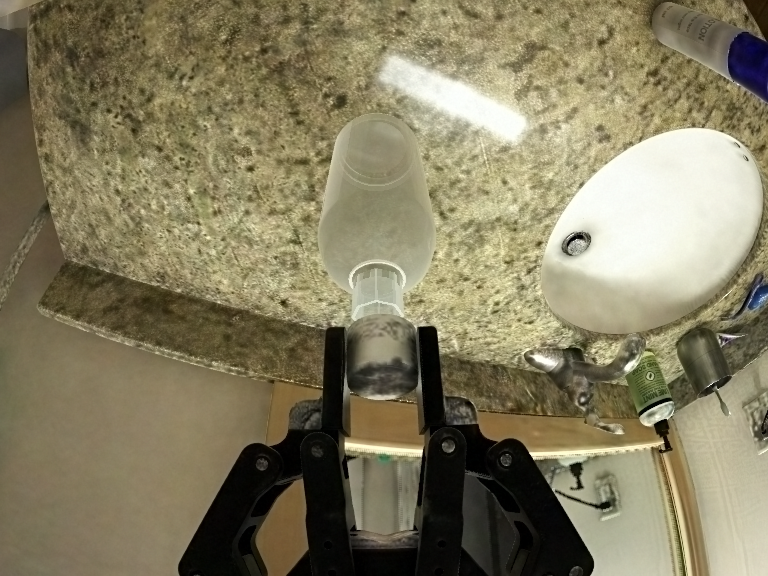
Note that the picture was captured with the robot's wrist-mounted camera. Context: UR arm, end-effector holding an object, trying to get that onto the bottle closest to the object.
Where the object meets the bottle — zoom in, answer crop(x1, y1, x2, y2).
crop(320, 260, 490, 430)
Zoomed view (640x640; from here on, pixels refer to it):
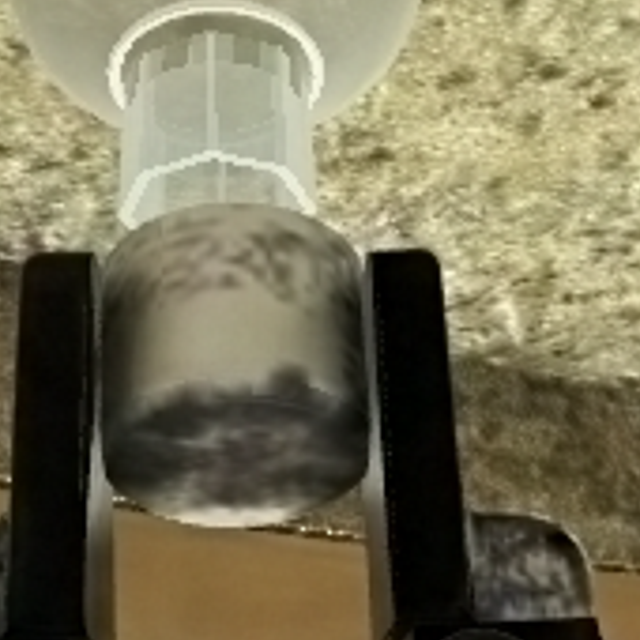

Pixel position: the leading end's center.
[232, 290]

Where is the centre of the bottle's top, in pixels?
[217, 214]

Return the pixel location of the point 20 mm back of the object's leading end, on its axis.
[235, 449]

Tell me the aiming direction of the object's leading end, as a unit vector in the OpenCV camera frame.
[-0.02, -0.70, 0.72]

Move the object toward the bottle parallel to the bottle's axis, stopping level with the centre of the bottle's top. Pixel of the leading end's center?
[231, 182]

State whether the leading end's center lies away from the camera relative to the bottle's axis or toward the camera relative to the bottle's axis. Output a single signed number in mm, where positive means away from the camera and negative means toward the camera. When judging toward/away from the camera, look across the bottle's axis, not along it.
-6.0

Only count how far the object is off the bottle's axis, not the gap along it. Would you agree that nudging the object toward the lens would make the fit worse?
Yes

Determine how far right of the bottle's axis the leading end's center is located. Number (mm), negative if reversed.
1.7

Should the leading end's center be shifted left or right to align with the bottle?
Left

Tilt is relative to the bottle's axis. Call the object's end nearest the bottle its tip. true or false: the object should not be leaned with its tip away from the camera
true

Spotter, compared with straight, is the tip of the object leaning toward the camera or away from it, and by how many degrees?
Away from the camera, 4°
